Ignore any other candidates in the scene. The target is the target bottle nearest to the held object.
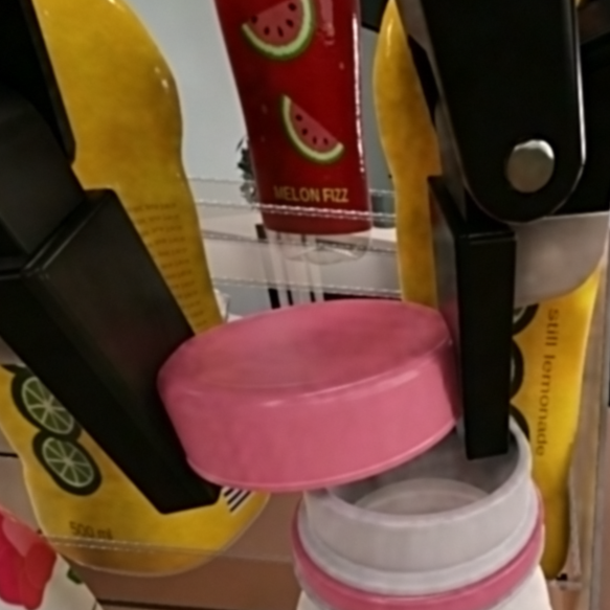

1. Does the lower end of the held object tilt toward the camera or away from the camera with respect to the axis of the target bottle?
Toward
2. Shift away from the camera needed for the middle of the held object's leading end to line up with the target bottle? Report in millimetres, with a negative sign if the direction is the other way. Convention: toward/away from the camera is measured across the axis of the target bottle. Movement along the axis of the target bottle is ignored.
-7.0
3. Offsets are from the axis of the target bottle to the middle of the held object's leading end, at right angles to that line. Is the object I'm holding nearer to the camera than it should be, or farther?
It's farther than it should be.
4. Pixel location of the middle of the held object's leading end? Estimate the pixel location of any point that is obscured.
(335, 409)
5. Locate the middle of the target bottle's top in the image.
(420, 446)
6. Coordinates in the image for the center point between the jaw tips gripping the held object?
(347, 445)
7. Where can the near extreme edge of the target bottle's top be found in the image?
(438, 523)
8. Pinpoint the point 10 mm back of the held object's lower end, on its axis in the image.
(320, 349)
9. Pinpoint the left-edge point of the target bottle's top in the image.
(298, 459)
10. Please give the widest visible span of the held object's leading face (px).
284
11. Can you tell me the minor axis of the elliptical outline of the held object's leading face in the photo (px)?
122
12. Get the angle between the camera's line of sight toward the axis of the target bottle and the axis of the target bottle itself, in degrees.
56
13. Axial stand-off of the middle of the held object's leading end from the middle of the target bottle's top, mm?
3.8 mm
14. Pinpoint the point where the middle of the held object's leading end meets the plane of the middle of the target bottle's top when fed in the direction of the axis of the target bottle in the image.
(339, 430)
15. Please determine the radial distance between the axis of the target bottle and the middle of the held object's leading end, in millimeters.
14.0
